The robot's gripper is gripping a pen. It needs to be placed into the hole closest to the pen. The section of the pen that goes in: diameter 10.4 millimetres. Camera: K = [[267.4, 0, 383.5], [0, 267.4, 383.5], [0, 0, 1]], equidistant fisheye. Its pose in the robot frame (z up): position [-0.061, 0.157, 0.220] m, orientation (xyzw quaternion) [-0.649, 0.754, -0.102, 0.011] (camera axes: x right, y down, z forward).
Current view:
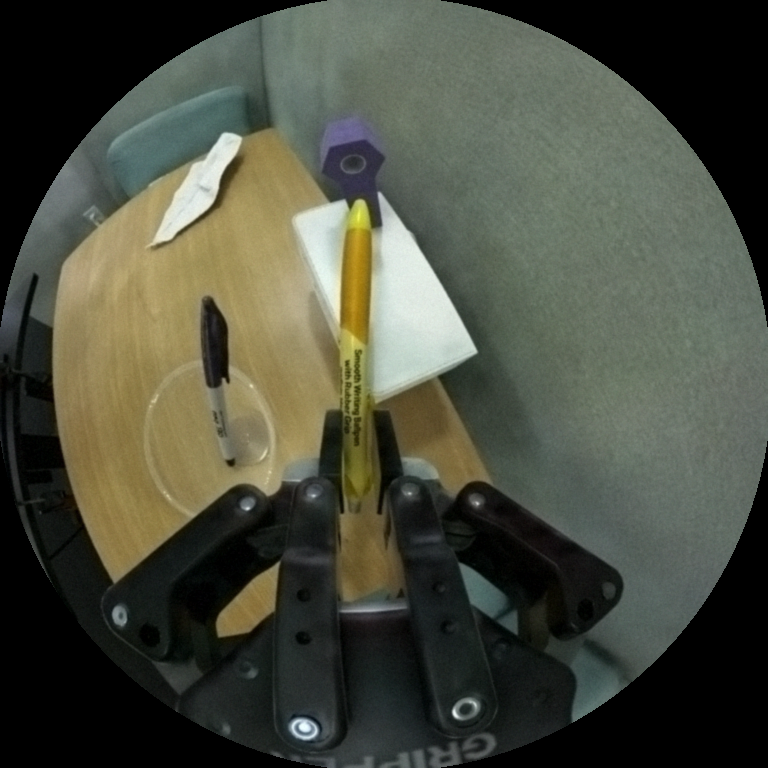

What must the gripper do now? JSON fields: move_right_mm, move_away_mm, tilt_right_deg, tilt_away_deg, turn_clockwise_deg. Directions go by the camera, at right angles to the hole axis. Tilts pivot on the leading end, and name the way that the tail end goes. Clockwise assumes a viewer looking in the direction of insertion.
{"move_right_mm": -0.1, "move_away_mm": 0.4, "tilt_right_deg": 11, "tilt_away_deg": -16, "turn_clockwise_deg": 0}
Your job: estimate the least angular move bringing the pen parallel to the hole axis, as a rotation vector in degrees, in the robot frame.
[0, 18, 8]
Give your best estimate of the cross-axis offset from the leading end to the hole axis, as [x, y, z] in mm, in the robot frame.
[0.0, 0.0, -0.4]
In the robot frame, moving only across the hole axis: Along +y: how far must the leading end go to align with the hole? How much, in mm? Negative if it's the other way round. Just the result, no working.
0
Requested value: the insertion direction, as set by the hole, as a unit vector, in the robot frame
[1.00, 0.00, 0.00]
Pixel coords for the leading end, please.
[360, 201]
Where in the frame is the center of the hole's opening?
[353, 164]
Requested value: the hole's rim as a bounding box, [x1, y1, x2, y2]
[341, 155, 364, 172]
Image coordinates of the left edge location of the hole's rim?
[341, 166]
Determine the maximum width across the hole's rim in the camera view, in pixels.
23
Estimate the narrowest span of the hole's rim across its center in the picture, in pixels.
17
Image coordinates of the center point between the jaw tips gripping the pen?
[357, 427]
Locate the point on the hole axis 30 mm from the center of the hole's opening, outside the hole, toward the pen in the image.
[359, 199]
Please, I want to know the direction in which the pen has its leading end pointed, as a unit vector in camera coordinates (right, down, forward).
[0.02, -0.99, -0.14]
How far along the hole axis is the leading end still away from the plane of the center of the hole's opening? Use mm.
32 mm
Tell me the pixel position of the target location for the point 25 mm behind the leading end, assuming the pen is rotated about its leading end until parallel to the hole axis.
[367, 243]
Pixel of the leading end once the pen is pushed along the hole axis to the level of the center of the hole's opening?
[353, 163]
